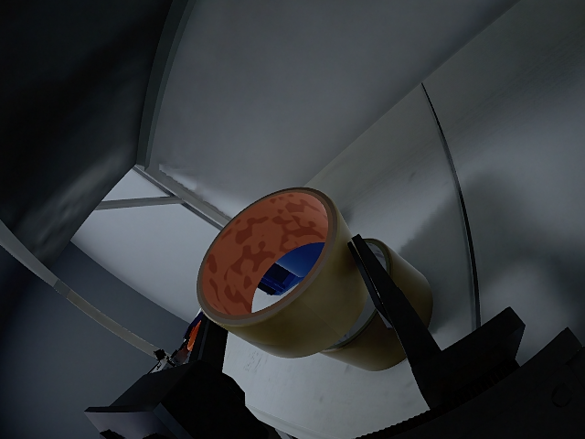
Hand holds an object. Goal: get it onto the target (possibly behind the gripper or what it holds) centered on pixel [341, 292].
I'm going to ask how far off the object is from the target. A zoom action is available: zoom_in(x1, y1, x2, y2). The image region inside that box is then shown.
zoom_in(150, 159, 430, 439)
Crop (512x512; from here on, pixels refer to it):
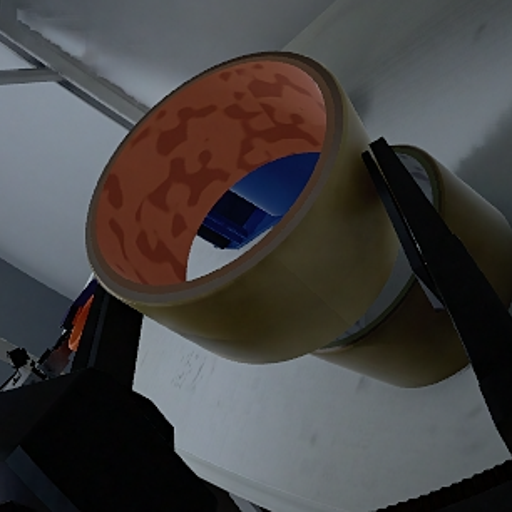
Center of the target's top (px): (350, 243)
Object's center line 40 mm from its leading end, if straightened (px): (177, 182)
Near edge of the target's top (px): (422, 277)
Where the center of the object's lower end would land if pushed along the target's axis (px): (332, 271)
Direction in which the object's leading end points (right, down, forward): [0.49, 0.66, 0.57]
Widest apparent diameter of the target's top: 235 px
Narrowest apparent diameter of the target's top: 132 px
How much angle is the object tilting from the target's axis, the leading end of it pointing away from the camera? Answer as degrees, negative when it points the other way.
23.7
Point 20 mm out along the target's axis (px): (308, 218)
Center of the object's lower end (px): (277, 241)
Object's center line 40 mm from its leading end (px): (212, 173)
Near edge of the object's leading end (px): (368, 311)
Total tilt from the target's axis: 26.1°
